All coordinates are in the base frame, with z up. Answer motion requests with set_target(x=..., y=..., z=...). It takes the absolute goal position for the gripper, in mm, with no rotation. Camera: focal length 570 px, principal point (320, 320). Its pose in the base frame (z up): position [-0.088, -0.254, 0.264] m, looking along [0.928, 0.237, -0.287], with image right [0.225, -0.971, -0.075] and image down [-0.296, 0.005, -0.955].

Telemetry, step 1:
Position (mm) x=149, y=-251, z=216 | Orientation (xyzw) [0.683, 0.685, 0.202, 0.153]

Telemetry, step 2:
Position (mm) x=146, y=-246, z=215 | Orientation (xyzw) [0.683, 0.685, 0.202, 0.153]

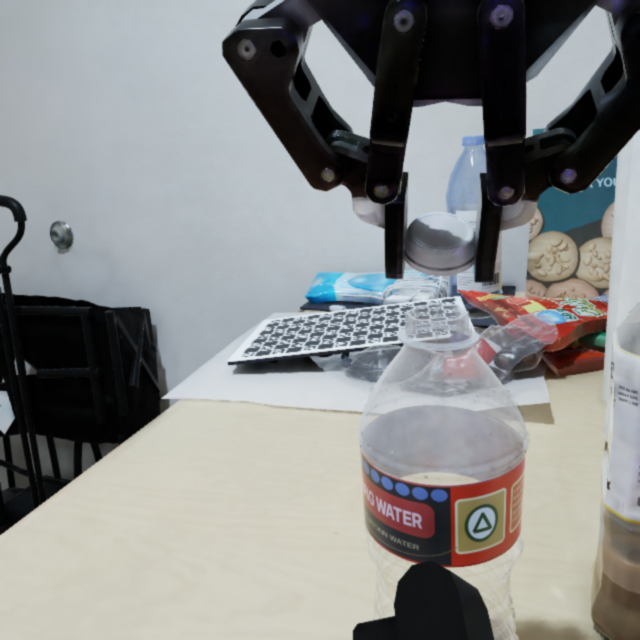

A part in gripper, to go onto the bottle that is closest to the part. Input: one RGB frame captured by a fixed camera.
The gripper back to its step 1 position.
set_target(x=149, y=-251, z=216)
